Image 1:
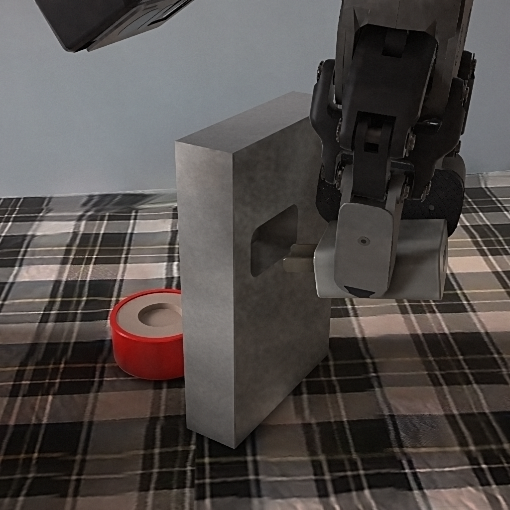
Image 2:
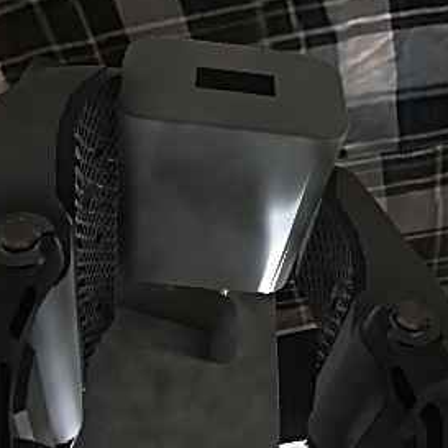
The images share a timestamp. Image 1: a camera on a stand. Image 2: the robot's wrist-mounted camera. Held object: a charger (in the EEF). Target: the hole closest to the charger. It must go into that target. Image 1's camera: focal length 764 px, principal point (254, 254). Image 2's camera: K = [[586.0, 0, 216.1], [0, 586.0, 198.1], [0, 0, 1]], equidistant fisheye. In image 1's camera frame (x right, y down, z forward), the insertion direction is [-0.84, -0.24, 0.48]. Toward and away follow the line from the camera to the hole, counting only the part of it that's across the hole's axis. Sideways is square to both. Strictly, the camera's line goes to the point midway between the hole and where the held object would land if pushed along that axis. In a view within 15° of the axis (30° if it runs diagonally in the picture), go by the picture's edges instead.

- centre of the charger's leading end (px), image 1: (287, 257)
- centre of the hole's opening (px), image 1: (275, 239)
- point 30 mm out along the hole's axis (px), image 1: (338, 257)
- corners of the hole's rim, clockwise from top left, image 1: (250, 231), (298, 200), (296, 247), (250, 281)
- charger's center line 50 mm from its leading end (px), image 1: (408, 258)
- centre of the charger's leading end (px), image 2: (197, 284)
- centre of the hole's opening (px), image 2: (166, 311)
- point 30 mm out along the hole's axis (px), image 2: (212, 236)
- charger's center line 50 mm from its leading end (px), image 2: (224, 140)
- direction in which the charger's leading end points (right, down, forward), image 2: [-0.12, 0.62, 0.77]
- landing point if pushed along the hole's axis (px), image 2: (184, 303)
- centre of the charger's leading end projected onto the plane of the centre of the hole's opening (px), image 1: (269, 252)
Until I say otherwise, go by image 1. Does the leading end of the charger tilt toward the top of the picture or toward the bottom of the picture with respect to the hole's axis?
down
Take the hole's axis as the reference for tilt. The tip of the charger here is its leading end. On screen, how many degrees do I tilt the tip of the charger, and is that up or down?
15°, up
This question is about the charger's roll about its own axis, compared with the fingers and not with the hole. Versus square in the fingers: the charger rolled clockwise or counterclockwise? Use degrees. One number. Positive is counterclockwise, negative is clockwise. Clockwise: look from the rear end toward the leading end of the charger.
1
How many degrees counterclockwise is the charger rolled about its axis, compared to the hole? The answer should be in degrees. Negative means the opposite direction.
2
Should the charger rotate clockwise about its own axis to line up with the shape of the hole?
yes
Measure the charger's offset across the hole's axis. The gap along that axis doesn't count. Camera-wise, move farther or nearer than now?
Farther
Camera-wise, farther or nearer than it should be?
Nearer
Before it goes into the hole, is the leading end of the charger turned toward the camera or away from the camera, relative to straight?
toward
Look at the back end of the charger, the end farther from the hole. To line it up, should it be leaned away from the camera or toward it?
Toward it
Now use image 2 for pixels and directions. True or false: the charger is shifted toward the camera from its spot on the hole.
False
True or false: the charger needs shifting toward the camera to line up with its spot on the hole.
True
